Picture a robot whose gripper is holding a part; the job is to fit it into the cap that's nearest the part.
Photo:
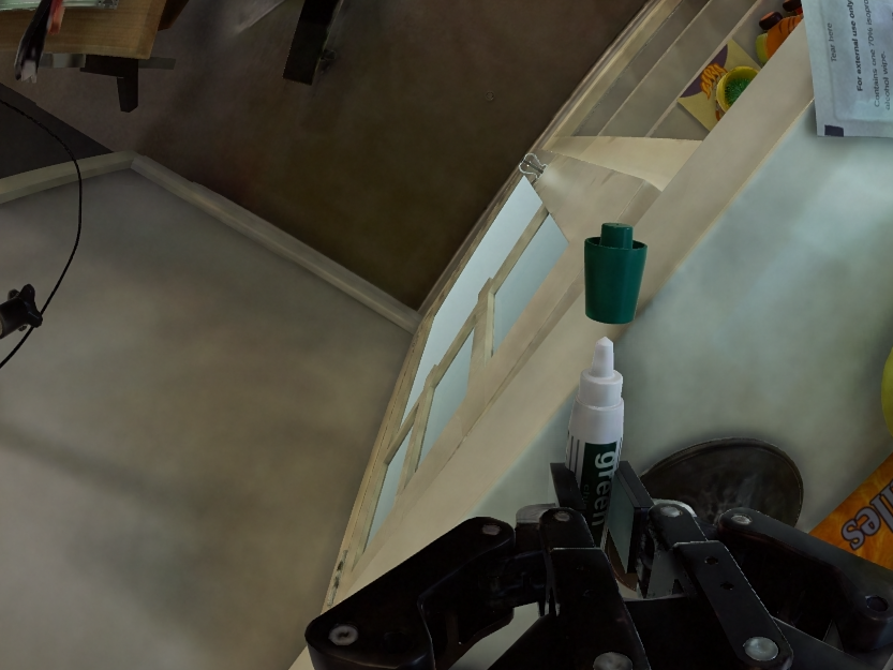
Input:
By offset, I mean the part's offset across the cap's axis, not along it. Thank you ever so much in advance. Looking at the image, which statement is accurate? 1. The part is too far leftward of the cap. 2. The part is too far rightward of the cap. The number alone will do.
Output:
1
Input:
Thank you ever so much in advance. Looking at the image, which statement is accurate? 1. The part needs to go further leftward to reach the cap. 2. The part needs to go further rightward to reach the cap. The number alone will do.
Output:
2
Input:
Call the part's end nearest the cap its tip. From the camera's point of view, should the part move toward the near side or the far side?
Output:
Toward the far side.
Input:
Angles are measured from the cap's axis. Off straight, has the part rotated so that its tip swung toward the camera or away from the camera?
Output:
Away from the camera
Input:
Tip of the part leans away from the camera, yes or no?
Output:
Yes
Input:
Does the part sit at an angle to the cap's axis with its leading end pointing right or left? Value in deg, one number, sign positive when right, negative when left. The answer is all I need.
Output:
-1
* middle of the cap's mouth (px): (609, 316)
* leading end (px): (605, 336)
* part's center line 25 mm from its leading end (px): (597, 413)
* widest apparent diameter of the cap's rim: 43 px
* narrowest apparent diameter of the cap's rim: 14 px
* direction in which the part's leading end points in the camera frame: [0.02, -0.89, -0.46]
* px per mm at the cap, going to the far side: 1.0
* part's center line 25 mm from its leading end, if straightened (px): (597, 410)
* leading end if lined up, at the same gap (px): (608, 325)
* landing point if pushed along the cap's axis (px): (606, 326)
